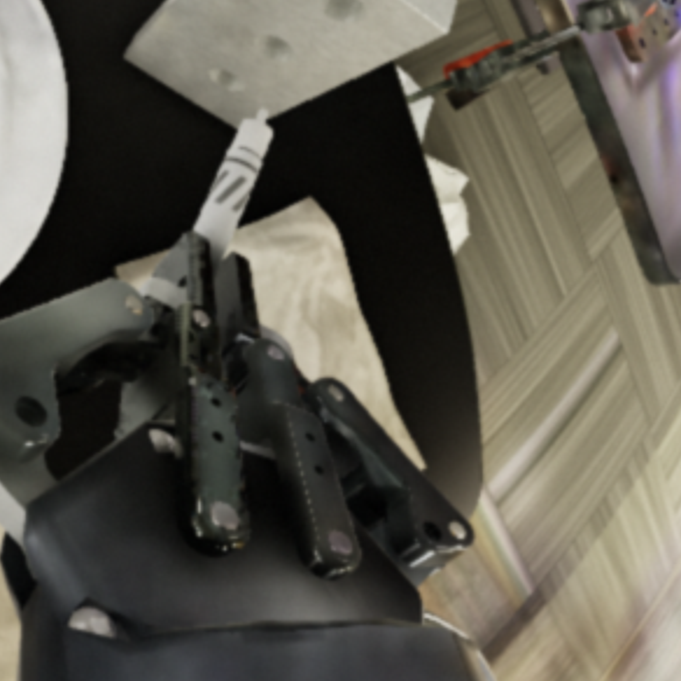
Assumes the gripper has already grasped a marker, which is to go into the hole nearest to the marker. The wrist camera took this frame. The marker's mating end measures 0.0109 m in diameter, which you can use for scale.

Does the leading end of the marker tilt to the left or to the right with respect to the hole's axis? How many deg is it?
0°

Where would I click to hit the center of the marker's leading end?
[265, 109]

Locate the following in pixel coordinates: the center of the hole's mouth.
[274, 48]

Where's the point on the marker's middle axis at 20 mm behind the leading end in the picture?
[243, 160]

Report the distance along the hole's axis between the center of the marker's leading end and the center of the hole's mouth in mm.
23.3 mm

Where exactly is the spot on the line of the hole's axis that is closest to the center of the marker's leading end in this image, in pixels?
[250, 103]

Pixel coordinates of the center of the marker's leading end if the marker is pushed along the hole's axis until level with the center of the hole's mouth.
[289, 54]

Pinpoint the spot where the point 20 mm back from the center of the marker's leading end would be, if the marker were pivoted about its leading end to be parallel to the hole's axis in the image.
[243, 160]
